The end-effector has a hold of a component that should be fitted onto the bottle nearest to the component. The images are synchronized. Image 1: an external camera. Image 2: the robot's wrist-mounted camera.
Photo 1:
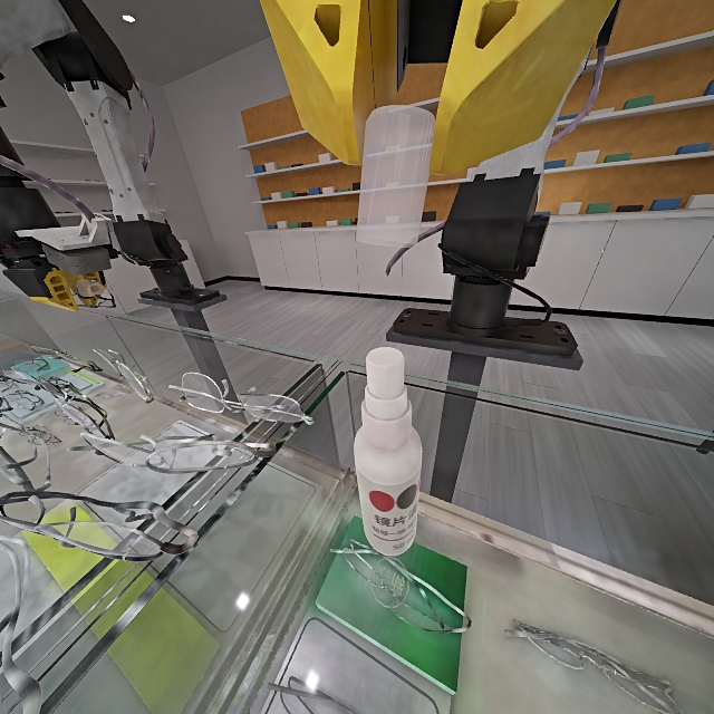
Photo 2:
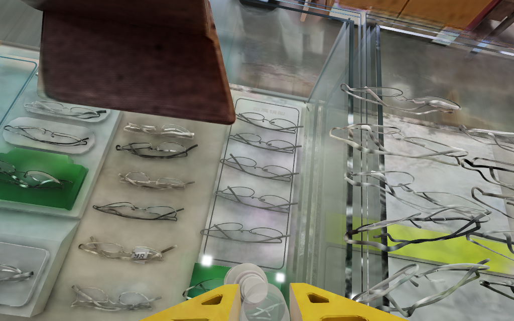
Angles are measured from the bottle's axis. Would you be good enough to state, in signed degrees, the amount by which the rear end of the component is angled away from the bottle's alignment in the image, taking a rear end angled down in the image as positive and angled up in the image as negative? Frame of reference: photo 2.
+3°
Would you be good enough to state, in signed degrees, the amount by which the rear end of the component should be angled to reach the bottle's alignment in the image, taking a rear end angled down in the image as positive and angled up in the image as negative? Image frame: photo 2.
-3°
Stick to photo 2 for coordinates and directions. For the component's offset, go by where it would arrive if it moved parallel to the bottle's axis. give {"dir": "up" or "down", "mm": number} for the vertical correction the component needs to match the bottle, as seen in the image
{"dir": "up", "mm": 4}
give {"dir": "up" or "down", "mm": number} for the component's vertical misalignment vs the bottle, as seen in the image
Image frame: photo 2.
{"dir": "down", "mm": 4}
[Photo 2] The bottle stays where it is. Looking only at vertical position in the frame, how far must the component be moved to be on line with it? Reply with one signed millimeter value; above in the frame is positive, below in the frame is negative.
+4 mm
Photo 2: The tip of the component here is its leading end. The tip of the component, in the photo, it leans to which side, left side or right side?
right
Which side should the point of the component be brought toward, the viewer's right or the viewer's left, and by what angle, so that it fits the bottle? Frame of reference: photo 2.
The viewer's left, 8°
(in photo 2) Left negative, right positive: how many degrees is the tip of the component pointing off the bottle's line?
8°
